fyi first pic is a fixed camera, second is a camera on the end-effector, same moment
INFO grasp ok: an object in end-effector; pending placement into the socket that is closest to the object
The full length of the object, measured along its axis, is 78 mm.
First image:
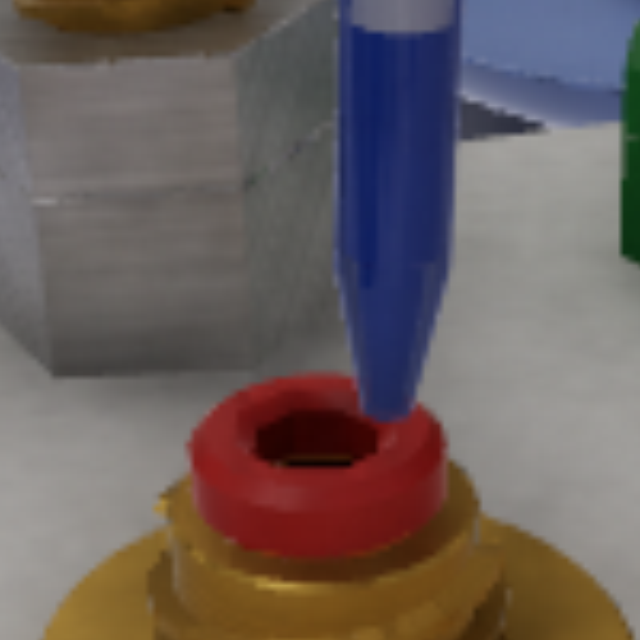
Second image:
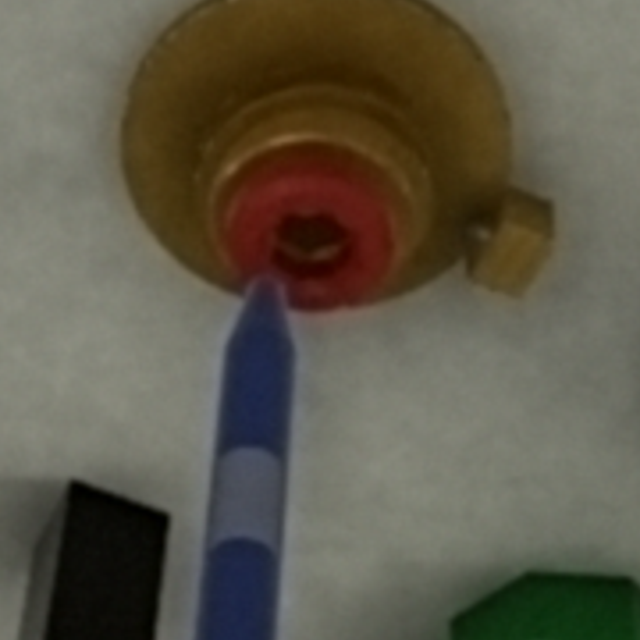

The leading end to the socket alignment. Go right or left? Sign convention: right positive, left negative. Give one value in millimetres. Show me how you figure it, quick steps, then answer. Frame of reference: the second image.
Leading end at (266, 287), socket at (309, 252)
Gap along the axis ≈ 2.2 mm
Pushed straight in, it lands at (267, 274)
Its miss has a component of 40.3 px left
Scale that way ≈ 9.4 px/mm
Offset = 40.3 / 9.4 = 4.3 mm
=> +4.3

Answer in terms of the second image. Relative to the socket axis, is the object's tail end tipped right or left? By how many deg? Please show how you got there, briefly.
Leading end at (266, 287)
30 mm back along its center line: (248, 486)
If it were straight, that would be at (251, 470)
The difference has a component of 1.9 px left
At about 10.32 px/mm, that's 1.9 / 10.32 = 0.2 mm
Its tail end leans asin(0.2 / 30) = 0° that way
=> 0 degrees

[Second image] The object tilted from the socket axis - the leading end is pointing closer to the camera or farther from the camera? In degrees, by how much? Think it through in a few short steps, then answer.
If it were straight, the object would be seen about 36° from end-on
It's seen about 40° from end-on
Its tail end leans 40 - 36 = 4° farther from the camera, so its leading end points closer to the camera
=> Closer, 4 degrees

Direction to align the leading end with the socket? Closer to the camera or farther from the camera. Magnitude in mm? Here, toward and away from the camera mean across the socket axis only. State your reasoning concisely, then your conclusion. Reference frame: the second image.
The second image: leading end at (266, 287), socket at (309, 252)
The first image: leading end at (386, 411), socket at (314, 427)
Let g be the gap along the axis, d the offset away from the second image's camera, and s the offset to the right in the second image
s ≈ -4.3 mm
In the second image it looks 3.9 mm out along the axis: 0.58 g + 0.81 d + 0.01 s = 3.9
In the first image it looks 0.9 mm out along the axis: 0.86 g + 0.25 d + 0.43 s = 0.9
Solving: g = 2.2 mm, d = 3.3 mm
=> Closer, 3.3 mm
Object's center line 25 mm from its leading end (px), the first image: (399, 62)
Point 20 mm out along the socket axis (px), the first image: (300, 164)
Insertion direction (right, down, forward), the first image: [0.11, 0.90, 0.43]
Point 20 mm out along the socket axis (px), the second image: (302, 369)
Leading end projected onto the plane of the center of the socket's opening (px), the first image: (387, 439)

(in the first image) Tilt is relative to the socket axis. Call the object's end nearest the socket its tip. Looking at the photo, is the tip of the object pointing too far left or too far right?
It's pointing too far left.

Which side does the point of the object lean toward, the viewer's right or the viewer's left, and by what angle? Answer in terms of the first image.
The viewer's left, 4°
